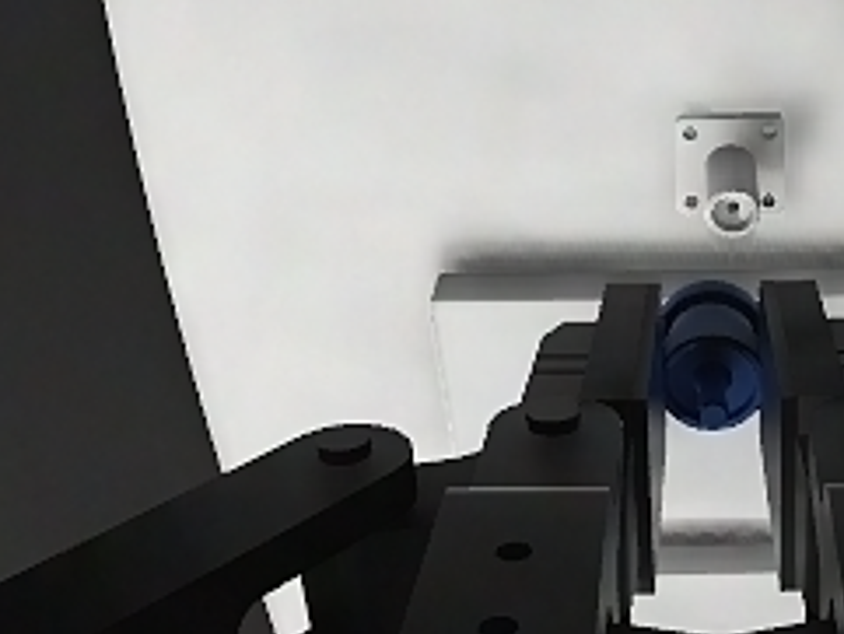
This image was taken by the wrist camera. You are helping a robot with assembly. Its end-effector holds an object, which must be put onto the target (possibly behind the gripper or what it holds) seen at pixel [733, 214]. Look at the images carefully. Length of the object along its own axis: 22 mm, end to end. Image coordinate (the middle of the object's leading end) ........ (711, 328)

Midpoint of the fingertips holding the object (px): (712, 378)
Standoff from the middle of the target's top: 28.0 mm
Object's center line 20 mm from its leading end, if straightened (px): (713, 426)
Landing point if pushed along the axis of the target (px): (707, 219)
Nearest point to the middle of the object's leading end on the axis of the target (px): (739, 322)
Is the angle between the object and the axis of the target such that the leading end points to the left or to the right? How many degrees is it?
0°
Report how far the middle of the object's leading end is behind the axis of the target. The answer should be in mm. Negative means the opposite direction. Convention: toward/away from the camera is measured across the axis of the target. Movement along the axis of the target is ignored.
0.7
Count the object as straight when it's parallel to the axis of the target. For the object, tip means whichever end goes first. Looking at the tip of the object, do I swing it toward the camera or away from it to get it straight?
Toward
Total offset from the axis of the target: 3.9 mm
